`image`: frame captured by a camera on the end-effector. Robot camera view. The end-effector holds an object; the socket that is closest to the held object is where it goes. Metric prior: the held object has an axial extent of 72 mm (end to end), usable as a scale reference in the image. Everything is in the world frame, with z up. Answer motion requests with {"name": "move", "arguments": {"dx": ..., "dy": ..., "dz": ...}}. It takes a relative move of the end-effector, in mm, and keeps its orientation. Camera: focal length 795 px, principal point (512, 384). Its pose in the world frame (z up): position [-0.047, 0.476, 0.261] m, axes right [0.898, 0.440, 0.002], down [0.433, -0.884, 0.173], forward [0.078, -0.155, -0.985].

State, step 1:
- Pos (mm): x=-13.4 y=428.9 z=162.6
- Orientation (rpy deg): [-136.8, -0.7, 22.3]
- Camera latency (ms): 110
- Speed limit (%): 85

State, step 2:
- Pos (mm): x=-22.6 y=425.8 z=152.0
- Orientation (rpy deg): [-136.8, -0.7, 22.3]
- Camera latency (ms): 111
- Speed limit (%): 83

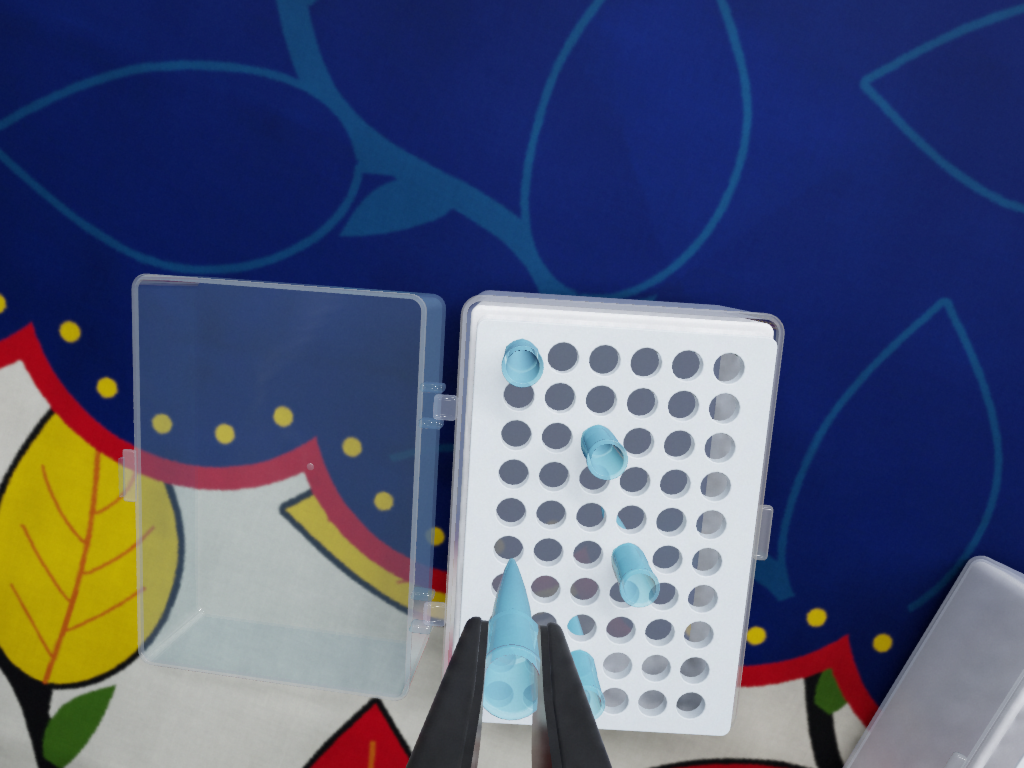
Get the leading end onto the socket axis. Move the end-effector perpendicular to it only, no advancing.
{"name": "move", "arguments": {"dx": -0.2, "dy": -0.1, "dz": 0.0}}

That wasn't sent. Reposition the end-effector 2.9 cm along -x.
{"name": "move", "arguments": {"dx": -29.0, "dy": 0.0, "dz": 0.0}}
